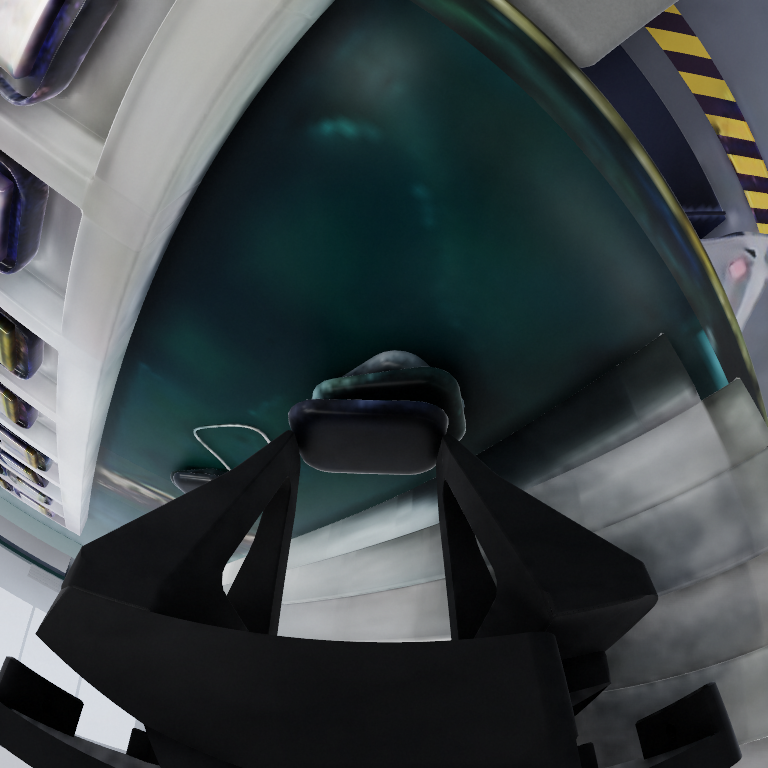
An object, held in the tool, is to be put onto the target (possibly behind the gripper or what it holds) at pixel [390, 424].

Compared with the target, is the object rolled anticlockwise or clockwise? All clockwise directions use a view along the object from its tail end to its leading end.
clockwise

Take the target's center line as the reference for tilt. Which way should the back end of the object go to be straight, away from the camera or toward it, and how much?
Toward the camera, 3 degrees.

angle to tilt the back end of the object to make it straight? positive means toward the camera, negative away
+3°
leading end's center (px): (368, 438)
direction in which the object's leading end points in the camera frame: [0.03, -0.76, 0.65]
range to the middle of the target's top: 12.3 cm
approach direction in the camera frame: [0.08, -0.72, 0.69]

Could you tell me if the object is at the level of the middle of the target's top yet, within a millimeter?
no
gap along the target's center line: 6.3 mm
